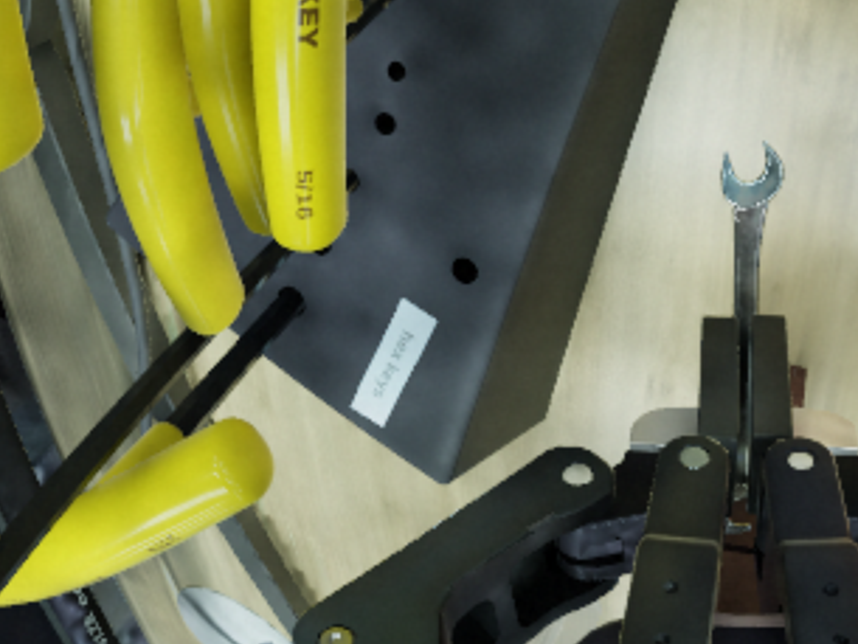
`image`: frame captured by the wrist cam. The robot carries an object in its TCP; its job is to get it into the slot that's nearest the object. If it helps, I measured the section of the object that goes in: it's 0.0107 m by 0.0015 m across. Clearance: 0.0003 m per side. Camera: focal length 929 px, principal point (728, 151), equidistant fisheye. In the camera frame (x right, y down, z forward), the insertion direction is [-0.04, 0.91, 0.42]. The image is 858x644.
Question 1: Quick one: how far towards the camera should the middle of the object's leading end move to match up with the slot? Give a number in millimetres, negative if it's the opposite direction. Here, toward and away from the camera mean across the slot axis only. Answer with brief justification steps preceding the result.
Leading end at (732, 533), slot at (744, 549)
Gap along the axis ≈ 0.8 mm
Pushed straight in, it lands at (732, 535)
Its miss has a component of 13.2 px away from the camera
Scale that way ≈ 3.25 px/mm
Offset = 13.2 / 3.25 = 4.1 mm
=> +4.1
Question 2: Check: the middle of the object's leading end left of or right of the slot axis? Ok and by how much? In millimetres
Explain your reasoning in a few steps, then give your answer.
Leading end at (732, 533), slot at (744, 549)
Gap along the axis ≈ 0.8 mm
Pushed straight in, it lands at (732, 535)
Its miss has a component of 13.4 px left
Scale that way ≈ 4.46 px/mm
Offset = 13.4 / 4.46 = 3.0 mm
=> 3.0 mm left
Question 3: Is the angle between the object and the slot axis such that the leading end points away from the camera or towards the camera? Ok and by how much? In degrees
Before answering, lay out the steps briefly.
If it were straight, the object would be seen about 42° from end-on
It's seen about 56° from end-on
Its rear end leans 56 - 42 = 14° away from the camera, so its leading end points towards the camera
=> 14° towards
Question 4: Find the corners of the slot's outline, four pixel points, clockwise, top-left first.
(720, 542), (770, 550), (769, 557), (718, 549)
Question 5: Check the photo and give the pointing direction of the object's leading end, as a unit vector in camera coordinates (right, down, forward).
[-0.05, 0.98, 0.18]
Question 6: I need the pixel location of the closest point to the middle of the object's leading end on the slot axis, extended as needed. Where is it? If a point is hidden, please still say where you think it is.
(744, 547)
